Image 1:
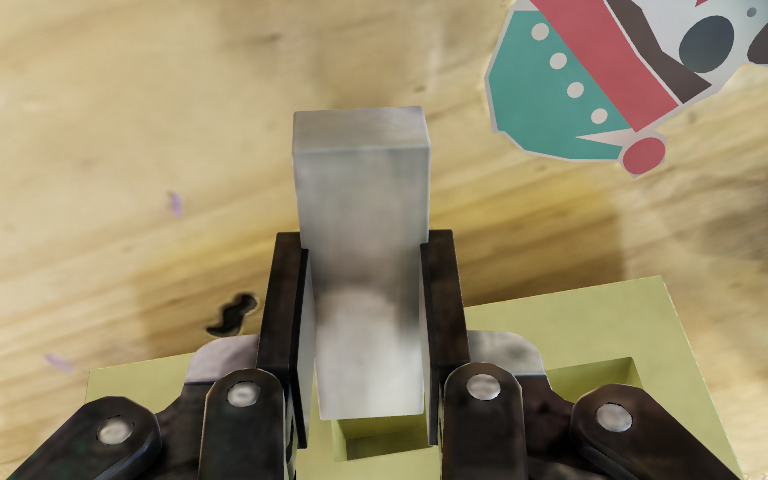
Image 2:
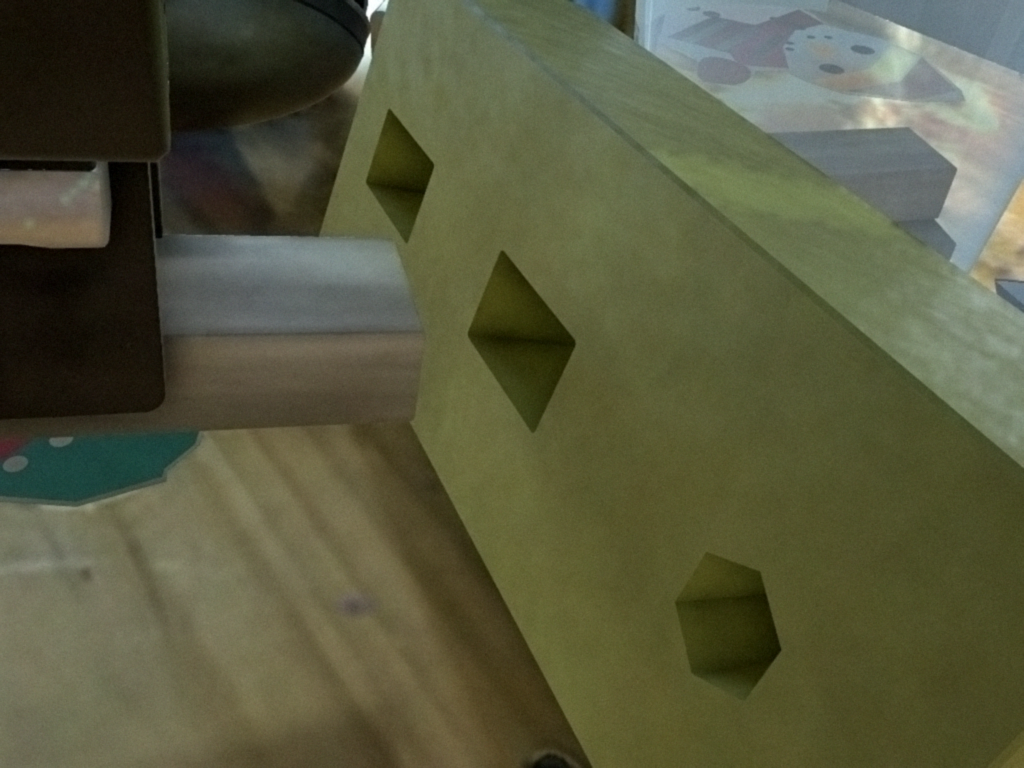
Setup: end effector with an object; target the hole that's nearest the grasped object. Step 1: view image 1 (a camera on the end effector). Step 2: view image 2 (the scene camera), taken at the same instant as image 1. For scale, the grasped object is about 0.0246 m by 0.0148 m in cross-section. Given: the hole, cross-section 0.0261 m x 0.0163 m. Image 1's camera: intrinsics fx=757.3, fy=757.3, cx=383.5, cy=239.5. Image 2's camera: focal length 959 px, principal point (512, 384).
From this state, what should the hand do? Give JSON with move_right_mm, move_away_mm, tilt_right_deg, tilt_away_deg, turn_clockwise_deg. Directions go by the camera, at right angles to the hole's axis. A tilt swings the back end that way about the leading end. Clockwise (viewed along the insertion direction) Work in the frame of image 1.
{"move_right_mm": -0.1, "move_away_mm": 0.1, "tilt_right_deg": -10, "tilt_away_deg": -11, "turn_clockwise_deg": -1}
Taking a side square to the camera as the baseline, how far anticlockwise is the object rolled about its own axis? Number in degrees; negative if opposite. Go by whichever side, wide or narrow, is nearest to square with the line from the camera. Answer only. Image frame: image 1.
1
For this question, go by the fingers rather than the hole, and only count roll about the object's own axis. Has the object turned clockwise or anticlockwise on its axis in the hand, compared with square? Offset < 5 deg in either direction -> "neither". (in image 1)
neither
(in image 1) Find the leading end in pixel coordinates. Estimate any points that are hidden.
(370, 394)
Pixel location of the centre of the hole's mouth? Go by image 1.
(380, 425)
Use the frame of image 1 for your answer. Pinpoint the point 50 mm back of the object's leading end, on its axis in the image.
(364, 234)
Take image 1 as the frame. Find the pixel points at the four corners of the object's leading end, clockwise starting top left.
(320, 373), (417, 368), (423, 415), (320, 421)
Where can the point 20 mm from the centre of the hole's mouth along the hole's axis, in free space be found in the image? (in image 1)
(369, 391)
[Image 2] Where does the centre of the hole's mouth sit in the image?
(516, 338)
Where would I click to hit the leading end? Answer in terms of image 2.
(404, 326)
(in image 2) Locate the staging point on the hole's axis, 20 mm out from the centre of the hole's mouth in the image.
(396, 326)
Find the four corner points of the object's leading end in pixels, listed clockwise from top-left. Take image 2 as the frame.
(393, 236), (428, 333), (415, 423), (384, 320)
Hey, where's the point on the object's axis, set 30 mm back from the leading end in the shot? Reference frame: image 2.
(177, 329)
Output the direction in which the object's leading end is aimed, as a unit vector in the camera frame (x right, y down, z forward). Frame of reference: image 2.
[0.95, -0.03, 0.32]
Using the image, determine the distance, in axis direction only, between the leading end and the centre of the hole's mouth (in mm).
19 mm
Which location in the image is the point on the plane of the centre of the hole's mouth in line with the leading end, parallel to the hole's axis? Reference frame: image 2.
(516, 337)
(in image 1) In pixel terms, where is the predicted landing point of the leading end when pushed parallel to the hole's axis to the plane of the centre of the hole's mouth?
(381, 425)
